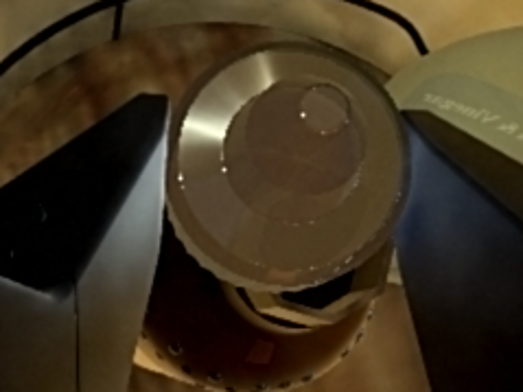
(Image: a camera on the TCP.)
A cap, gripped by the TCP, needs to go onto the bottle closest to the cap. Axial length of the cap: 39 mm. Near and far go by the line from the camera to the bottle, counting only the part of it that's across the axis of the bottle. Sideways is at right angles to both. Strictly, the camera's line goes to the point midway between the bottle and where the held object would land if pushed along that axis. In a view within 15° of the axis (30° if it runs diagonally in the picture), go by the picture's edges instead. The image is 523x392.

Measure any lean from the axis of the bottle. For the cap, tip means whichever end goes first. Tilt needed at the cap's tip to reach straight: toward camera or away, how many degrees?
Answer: Toward, 9°
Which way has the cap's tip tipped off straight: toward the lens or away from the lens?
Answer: Away from the lens, by 9°.
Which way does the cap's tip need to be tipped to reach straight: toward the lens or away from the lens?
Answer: Toward the lens, by 9°.
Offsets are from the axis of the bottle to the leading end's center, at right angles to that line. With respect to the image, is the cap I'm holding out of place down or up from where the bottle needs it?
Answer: up
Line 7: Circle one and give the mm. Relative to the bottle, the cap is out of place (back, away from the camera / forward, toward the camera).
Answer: Forward, toward the camera, 8.8 mm
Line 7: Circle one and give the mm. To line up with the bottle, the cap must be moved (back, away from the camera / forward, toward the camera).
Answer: Back, away from the camera, 8.8 mm
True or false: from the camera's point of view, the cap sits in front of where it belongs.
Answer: True
